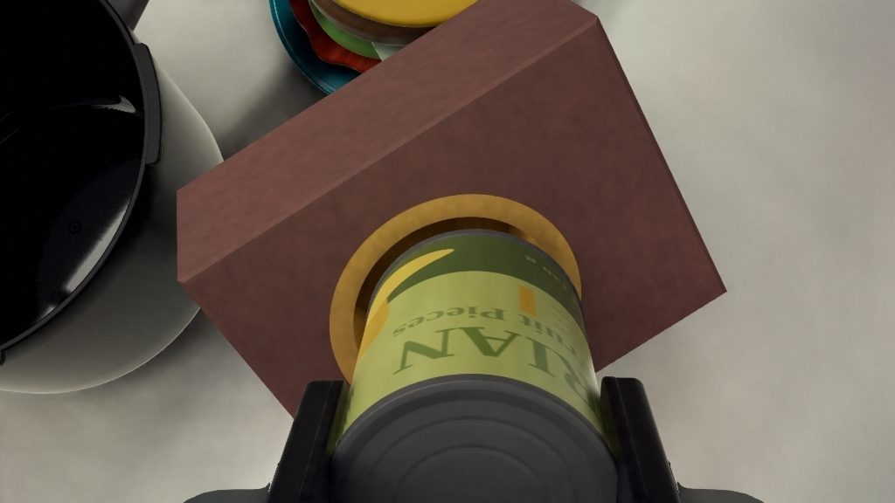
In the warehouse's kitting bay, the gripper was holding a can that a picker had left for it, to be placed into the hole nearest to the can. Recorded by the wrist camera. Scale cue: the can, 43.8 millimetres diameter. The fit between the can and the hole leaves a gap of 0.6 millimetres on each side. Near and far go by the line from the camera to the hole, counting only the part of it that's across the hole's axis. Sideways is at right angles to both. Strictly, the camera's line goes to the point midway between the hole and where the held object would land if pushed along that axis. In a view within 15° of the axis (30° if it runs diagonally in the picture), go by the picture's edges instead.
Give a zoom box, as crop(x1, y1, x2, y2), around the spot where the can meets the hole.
crop(170, 23, 650, 503)
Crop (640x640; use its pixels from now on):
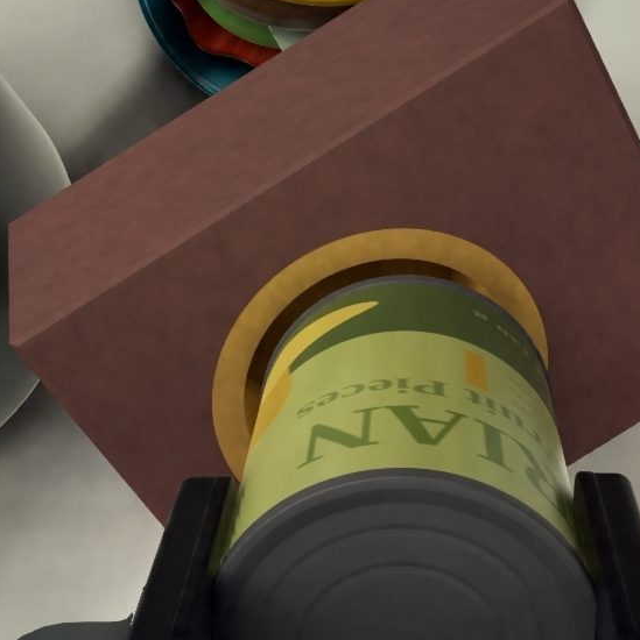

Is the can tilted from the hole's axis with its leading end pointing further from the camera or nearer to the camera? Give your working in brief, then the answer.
Leading end at (406, 411)
50 mm back along its center line: (403, 599)
If it were straight, that would be at (519, 620)
The difference has a component of 61.3 px nearer to the camera
At about 6.53 px/mm, that's 61.3 / 6.53 = 9.4 mm
Its back end leans asin(9.4 / 50) = 11° that way, so its leading end points further from the camera
Answer: Further

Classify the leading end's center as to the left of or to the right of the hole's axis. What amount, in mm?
1.4 mm right

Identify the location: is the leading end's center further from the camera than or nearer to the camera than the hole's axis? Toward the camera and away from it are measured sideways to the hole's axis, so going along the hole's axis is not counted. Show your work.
Leading end at (406, 411), hole at (384, 389)
Gap along the axis ≈ 11.3 mm
Pushed straight in, it lands at (387, 375)
Its miss has a component of 10.5 px nearer to the camera
Scale that way ≈ 5.35 px/mm
Offset = 10.5 / 5.35 = 2.0 mm
Answer: Nearer

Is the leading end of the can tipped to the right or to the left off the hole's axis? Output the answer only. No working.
Right

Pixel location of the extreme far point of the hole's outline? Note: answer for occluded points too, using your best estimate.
(438, 489)

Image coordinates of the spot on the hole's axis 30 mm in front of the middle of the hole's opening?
(439, 492)

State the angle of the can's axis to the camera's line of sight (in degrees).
26

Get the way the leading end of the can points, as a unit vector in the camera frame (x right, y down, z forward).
[0.03, -0.36, 0.93]

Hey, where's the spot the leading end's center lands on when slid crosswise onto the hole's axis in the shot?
(403, 424)
